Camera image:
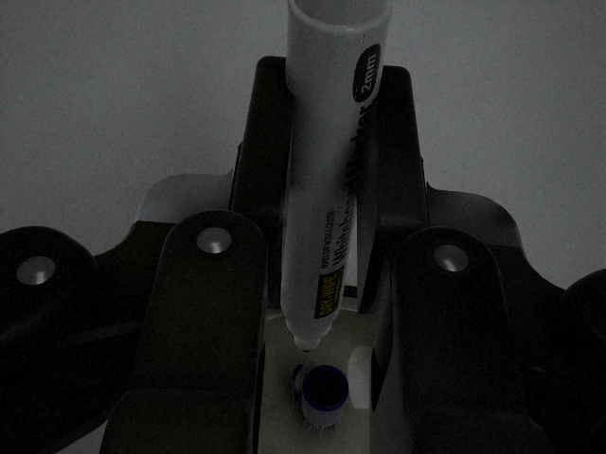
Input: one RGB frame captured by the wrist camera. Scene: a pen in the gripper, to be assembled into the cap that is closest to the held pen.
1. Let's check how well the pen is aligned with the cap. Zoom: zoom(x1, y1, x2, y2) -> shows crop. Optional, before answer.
zoom(230, 290, 380, 440)
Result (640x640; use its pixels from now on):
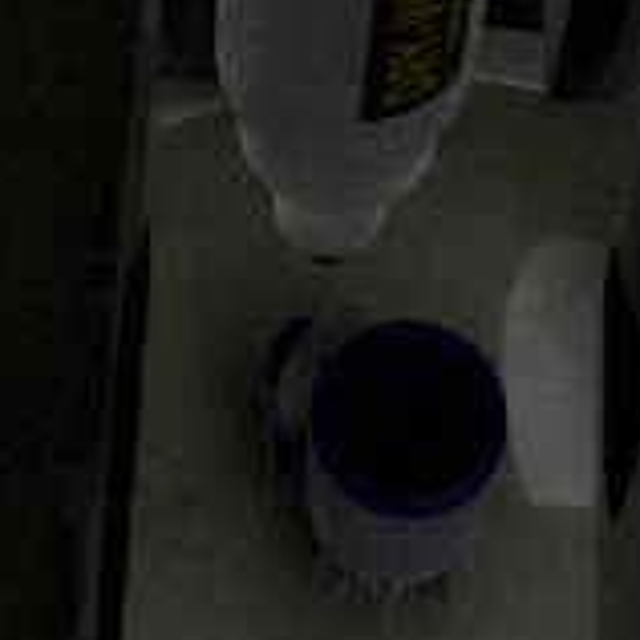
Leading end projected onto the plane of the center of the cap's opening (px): (315,403)
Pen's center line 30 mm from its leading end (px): (346,38)
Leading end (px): (325,254)
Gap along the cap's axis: 3.35 cm
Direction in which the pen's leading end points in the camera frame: [-0.04, 0.58, 0.81]
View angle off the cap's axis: 17°

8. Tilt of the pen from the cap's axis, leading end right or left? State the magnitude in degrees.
0°

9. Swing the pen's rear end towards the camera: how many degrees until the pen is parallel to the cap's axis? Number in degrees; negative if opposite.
4

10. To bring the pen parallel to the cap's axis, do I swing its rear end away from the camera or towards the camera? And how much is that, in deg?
Towards, 4°

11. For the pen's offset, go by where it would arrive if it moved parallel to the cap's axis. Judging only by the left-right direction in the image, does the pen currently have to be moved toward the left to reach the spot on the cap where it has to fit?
No
